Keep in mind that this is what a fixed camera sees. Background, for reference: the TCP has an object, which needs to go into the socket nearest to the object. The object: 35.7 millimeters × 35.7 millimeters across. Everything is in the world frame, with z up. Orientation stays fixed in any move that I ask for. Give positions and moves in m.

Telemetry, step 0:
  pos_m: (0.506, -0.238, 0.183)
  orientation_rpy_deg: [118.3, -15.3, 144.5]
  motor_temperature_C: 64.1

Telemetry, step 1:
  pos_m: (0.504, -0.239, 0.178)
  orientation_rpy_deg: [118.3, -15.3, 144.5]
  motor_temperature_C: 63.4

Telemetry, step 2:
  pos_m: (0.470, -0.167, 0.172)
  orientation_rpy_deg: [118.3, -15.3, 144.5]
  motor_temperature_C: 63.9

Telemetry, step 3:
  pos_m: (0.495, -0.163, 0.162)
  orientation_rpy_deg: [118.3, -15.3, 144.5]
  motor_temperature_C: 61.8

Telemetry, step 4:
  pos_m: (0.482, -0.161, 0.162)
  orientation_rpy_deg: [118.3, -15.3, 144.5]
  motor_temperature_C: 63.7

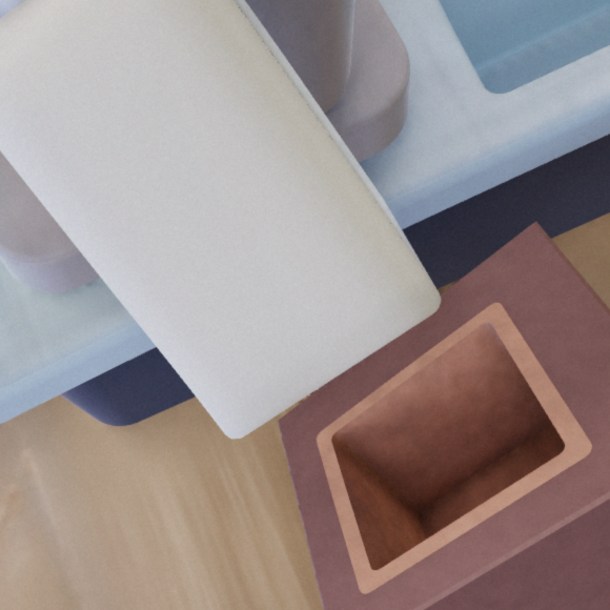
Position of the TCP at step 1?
(0.504, -0.239, 0.178)

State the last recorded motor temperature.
63.7 C

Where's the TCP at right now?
(0.482, -0.161, 0.162)
